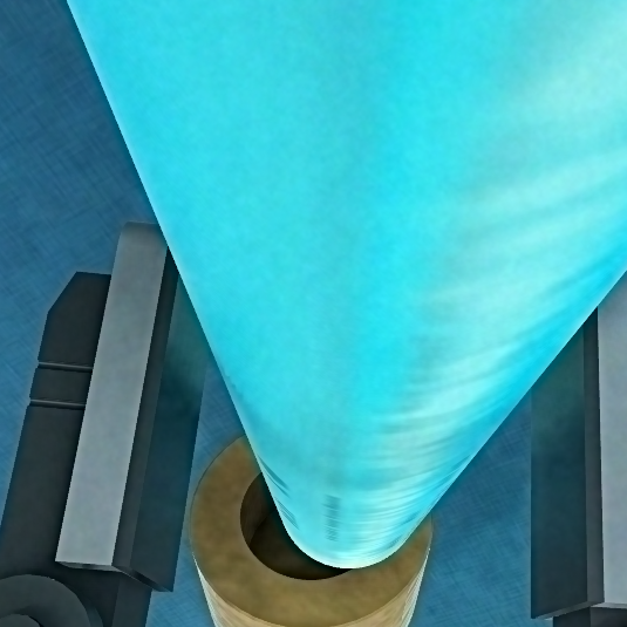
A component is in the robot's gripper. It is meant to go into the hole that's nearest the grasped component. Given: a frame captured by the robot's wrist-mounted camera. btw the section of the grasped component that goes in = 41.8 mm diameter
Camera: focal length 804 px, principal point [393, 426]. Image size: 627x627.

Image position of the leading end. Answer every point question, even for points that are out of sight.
[349, 498]

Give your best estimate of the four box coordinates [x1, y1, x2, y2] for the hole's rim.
[240, 452, 384, 580]

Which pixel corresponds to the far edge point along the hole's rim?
[314, 452]

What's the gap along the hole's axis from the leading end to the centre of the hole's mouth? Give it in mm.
11 mm

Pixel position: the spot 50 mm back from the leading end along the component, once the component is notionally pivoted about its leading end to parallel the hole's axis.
[355, 400]

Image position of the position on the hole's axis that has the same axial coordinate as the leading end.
[312, 495]

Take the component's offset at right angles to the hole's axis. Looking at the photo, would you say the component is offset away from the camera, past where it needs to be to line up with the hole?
No

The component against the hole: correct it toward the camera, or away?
away

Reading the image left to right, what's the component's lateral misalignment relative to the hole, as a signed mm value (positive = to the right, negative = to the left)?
+11 mm

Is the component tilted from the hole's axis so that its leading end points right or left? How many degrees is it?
0°

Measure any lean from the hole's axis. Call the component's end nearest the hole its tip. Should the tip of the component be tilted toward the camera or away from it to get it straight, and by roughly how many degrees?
Toward the camera, 20°
